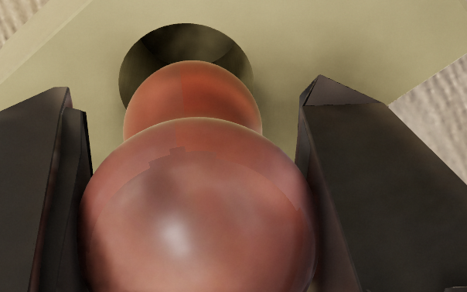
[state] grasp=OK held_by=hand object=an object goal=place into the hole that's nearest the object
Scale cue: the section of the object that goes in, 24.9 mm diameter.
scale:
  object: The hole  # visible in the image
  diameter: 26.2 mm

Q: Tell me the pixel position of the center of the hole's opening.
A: x=186, y=86
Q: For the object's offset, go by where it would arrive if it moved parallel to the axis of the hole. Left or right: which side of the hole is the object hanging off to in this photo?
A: right
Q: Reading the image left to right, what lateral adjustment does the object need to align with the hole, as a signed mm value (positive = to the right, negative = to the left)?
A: -1 mm
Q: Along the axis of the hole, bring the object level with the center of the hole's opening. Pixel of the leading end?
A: x=192, y=107
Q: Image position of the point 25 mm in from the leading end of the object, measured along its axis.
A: x=194, y=167
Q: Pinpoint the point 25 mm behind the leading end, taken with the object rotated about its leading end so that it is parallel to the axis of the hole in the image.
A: x=190, y=207
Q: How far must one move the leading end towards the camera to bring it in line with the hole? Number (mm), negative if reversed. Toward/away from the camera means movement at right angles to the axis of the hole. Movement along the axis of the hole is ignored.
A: 5
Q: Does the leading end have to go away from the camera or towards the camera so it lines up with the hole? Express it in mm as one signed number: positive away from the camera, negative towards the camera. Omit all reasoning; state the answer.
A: -5
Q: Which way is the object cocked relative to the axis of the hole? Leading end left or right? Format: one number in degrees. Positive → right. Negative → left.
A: -1
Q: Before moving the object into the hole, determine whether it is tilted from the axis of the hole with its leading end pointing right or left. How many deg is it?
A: 1° left
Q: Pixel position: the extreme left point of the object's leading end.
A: x=129, y=119
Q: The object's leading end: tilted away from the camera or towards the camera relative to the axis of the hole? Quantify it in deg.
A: 16° away
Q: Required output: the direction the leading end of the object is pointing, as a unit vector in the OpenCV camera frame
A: [-0.01, -0.26, 0.97]
